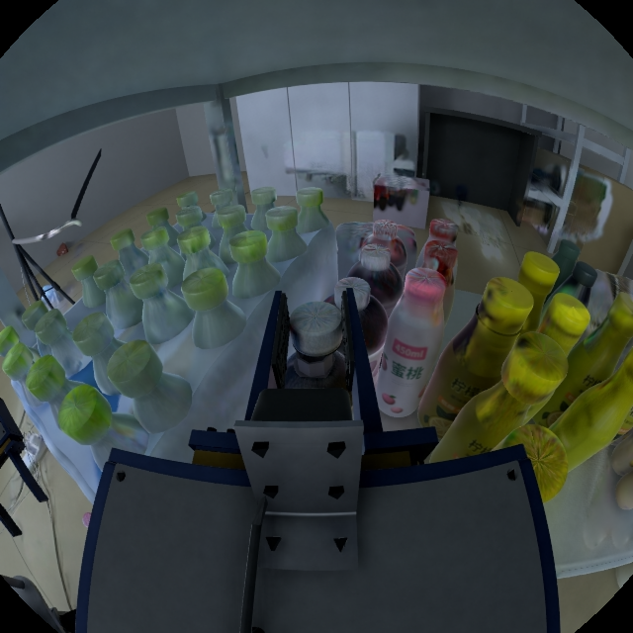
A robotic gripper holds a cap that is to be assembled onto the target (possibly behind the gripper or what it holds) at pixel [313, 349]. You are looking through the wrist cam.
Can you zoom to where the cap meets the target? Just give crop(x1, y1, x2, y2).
crop(280, 310, 380, 410)
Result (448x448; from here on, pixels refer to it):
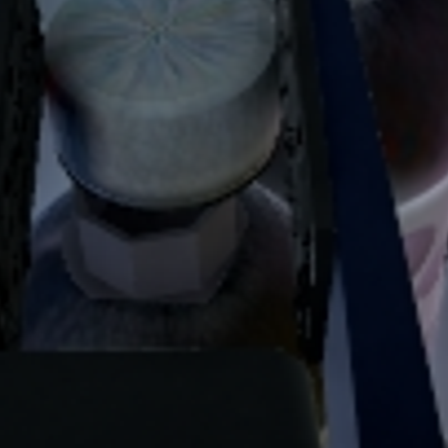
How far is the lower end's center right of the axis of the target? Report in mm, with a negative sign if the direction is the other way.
3.2
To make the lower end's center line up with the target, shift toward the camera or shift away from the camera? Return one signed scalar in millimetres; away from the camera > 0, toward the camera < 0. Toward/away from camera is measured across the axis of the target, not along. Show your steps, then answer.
Lower end at (167, 127), target at (150, 178)
Gap along the axis ≈ 21.8 mm
Pushed straight on, it lands at (176, 224)
Its miss has a component of 47.6 px toward the camera
Scale that way ≈ 4.87 px/mm
Offset = 47.6 / 4.87 = 9.8 mm
So: 9.8
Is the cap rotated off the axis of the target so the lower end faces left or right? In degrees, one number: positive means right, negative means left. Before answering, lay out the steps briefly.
Lower end at (167, 127)
10 mm back along its center line: (162, 76)
If it were straight, that would be at (162, 76)
The difference has a component of 0.4 px left
At about 7.44 px/mm, that's 0.4 / 7.44 = 0.1 mm
Its back end leans asin(0.1 / 10) = 1° that way, so its lower end points right
So: 1
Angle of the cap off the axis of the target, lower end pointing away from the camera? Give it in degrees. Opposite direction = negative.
0
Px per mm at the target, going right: 6.3
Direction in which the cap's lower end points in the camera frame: [0.07, 0.74, 0.67]
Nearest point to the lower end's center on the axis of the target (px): (140, 81)
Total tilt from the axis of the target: 0°
